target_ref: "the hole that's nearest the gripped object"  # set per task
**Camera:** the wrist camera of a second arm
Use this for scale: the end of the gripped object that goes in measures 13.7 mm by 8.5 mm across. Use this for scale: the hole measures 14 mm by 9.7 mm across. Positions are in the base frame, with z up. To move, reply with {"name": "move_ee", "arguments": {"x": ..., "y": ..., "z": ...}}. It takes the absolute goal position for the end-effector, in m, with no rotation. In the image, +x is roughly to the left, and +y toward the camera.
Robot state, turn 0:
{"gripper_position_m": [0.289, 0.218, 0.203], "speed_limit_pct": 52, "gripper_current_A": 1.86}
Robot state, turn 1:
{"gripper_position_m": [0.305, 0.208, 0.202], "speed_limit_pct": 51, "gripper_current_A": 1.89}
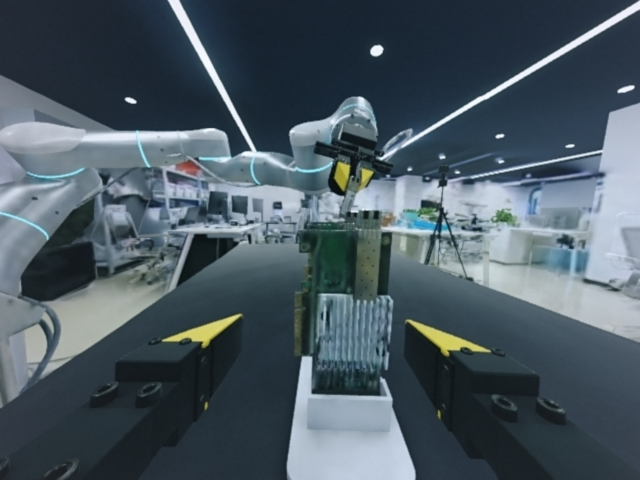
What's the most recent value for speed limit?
51%
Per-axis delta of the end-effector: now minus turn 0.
[0.016, -0.010, -0.001]
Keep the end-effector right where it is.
{"name": "move_ee", "arguments": {"x": 0.305, "y": 0.208, "z": 0.202}}
